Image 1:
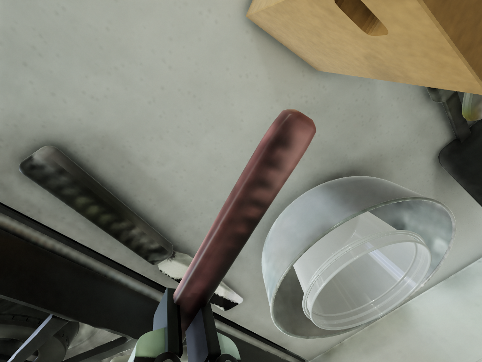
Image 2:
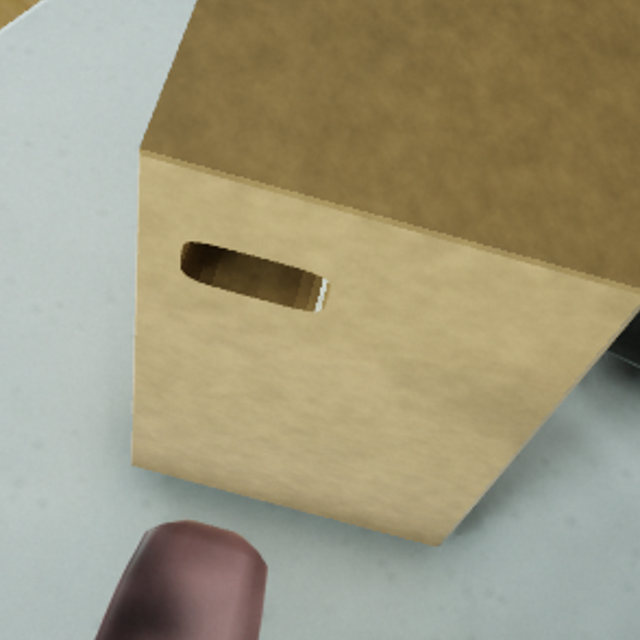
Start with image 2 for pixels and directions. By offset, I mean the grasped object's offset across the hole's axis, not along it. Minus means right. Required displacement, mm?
4 mm

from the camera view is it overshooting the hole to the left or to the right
to the right

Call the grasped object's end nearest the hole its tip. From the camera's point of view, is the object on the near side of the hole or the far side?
The far side.

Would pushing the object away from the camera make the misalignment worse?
Yes

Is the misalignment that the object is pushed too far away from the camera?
Yes
